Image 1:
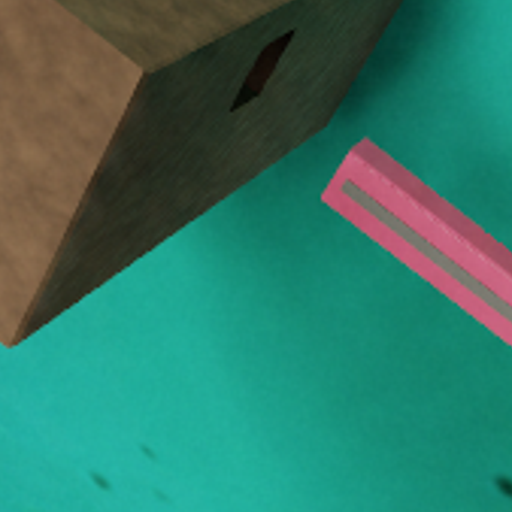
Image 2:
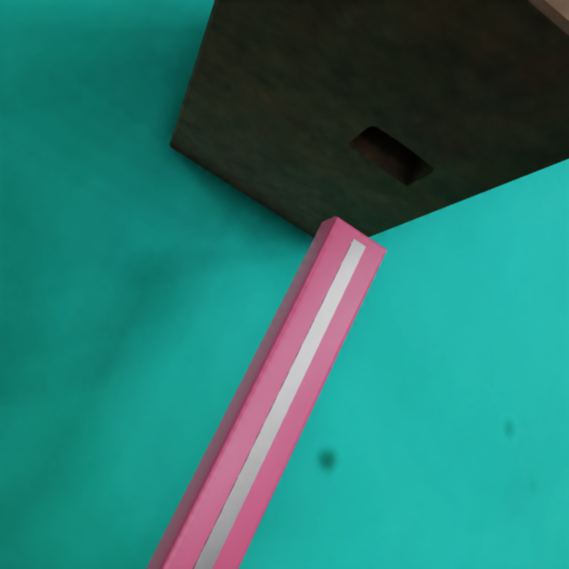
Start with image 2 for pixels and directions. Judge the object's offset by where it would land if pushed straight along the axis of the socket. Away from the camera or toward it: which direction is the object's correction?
Away from the camera.
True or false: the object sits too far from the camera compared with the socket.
False
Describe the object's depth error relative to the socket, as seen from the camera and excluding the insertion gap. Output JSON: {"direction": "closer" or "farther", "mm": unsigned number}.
{"direction": "closer", "mm": 5.3}
